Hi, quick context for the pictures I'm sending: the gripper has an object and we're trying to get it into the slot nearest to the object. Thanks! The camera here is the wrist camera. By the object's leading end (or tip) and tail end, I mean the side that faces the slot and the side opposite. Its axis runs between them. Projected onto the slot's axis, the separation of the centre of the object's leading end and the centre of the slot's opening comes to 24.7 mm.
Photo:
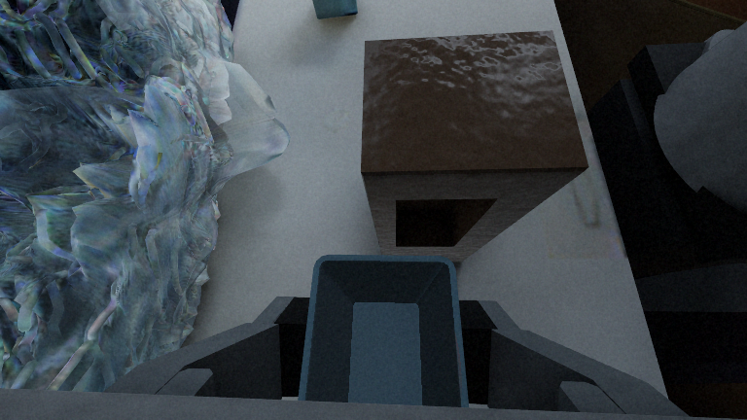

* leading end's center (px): (385,285)
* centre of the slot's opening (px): (432,229)
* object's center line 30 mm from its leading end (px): (384,394)
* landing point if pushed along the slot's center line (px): (385,212)
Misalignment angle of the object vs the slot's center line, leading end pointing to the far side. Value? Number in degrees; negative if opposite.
6
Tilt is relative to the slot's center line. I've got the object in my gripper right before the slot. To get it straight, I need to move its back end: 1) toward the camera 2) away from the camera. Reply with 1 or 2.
2
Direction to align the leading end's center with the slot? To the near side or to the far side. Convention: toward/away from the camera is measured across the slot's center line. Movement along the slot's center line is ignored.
far side
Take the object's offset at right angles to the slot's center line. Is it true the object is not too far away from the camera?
Yes
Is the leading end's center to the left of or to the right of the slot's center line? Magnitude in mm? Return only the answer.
left, 18 mm
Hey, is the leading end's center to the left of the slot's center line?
yes
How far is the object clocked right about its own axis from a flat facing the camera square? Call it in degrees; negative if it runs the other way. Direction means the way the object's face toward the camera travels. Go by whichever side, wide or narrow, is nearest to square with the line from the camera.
-1
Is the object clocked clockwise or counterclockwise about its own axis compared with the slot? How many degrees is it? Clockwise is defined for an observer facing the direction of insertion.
clockwise, 1°
